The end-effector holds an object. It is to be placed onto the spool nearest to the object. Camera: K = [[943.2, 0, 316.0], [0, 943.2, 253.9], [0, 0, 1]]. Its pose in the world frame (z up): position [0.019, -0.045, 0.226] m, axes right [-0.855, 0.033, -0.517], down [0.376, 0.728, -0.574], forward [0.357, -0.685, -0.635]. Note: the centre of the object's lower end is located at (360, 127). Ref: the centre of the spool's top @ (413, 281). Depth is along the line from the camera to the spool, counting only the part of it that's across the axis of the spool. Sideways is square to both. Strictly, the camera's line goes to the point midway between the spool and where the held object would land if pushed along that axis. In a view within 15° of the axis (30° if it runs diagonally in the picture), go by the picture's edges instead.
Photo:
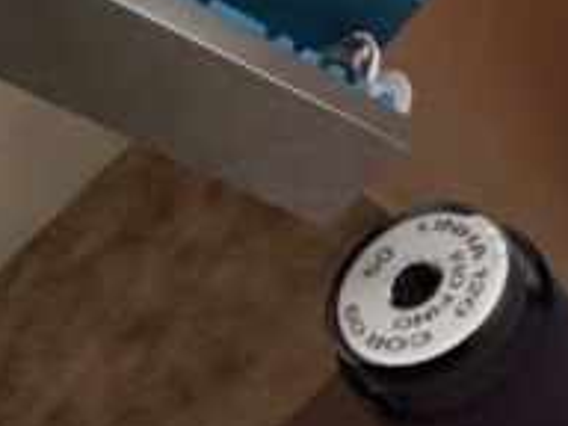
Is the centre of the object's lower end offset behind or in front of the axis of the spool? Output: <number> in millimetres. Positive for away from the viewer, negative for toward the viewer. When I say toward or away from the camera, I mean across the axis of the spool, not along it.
18.0
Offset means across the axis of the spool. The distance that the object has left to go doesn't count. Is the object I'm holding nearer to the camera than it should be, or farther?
It's farther than it should be.
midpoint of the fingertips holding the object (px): (377, 91)
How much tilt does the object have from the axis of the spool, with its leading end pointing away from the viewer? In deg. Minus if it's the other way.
-7.1
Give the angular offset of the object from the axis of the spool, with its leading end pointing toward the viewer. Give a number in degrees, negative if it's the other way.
7.1
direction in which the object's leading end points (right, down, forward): [0.68, 0.53, 0.51]
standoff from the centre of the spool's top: 16.5 mm
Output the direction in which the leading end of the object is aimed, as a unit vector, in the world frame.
[-0.20, 0.06, -0.98]
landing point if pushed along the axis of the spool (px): (408, 191)
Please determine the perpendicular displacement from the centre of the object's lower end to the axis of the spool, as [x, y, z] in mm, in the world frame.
[1.4, 19.7, 0.0]
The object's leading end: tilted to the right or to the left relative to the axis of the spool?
right
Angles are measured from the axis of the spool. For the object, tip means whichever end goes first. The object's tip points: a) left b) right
b
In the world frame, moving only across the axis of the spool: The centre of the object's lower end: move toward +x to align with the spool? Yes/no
yes
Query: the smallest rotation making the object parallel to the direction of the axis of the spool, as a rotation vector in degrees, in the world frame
[-3, -12, 0]
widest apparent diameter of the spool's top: 205 px
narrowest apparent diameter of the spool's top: 144 px
